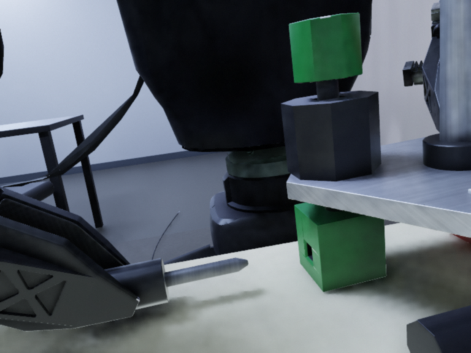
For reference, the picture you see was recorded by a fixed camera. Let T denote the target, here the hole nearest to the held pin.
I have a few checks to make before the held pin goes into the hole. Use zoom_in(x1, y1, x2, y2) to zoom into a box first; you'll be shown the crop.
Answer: zoom_in(130, 133, 350, 353)
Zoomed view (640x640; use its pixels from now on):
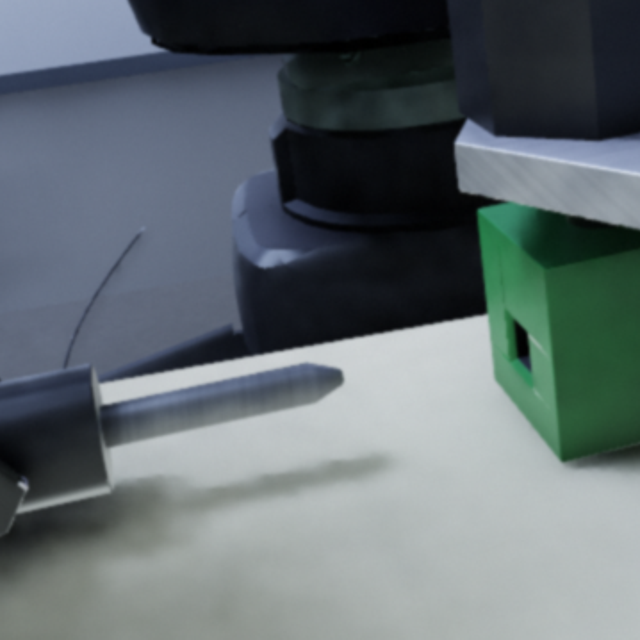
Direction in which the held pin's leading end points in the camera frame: [0.97, -0.17, 0.14]
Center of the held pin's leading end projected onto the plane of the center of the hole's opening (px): [516, 337]
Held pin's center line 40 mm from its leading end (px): [11, 446]
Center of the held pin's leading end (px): [342, 376]
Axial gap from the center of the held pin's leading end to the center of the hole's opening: 22 mm
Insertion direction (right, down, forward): [0.97, -0.18, 0.15]
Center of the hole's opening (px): [520, 348]
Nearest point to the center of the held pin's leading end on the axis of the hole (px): [346, 387]
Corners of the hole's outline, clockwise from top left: [509, 315], [527, 334], [532, 381], [514, 360]
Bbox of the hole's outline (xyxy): [509, 315, 532, 381]
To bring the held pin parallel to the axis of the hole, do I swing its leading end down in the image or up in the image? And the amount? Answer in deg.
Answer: Up, 1°
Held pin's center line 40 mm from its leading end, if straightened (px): [12, 449]
